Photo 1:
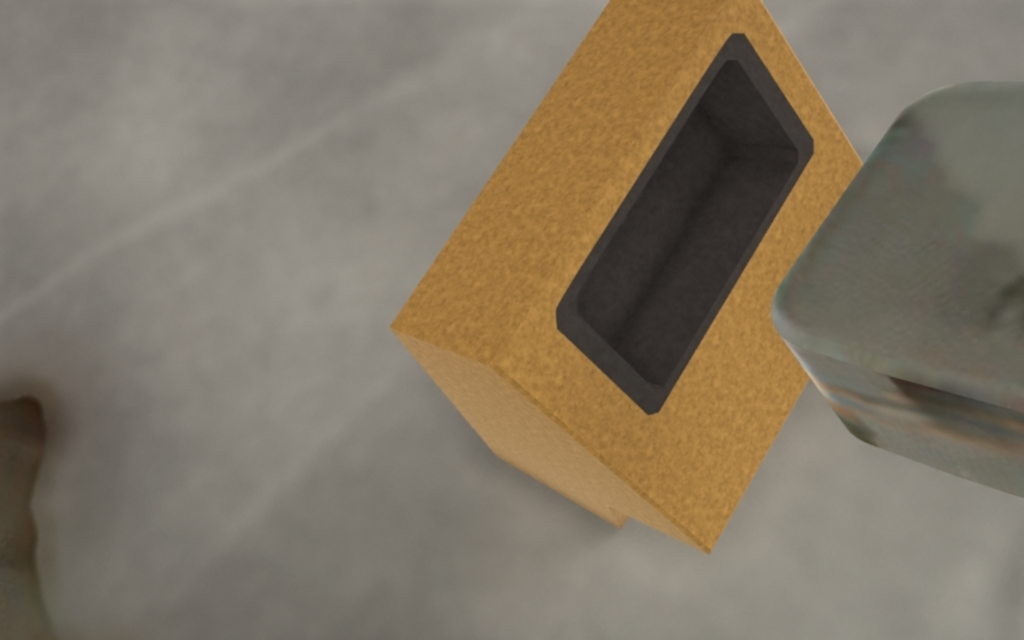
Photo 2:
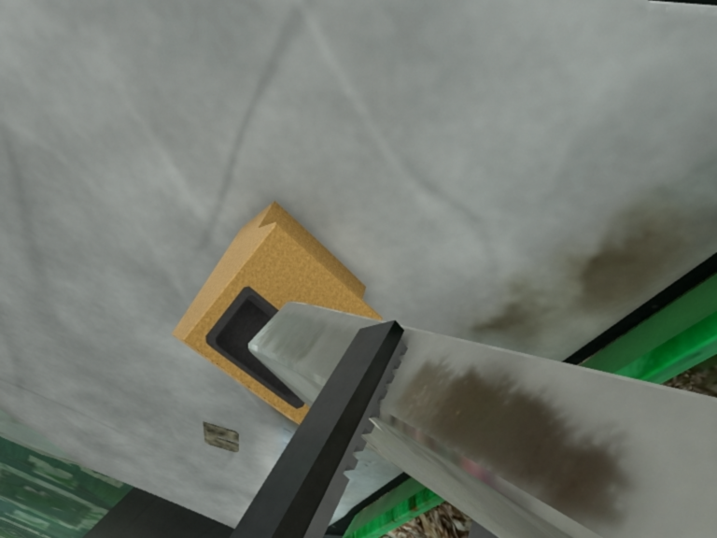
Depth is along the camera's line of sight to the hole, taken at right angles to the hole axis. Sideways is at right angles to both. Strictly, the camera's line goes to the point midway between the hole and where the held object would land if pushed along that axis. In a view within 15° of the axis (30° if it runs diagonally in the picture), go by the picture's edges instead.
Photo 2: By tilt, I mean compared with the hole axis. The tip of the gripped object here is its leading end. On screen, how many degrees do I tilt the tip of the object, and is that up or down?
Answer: 4°, down
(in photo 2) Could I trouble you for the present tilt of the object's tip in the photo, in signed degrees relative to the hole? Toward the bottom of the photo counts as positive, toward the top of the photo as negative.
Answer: -4°
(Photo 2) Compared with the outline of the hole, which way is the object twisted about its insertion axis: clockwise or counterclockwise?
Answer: It's twisted clockwise.
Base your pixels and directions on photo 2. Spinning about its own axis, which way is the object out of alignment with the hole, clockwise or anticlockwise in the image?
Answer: It's out clockwise.
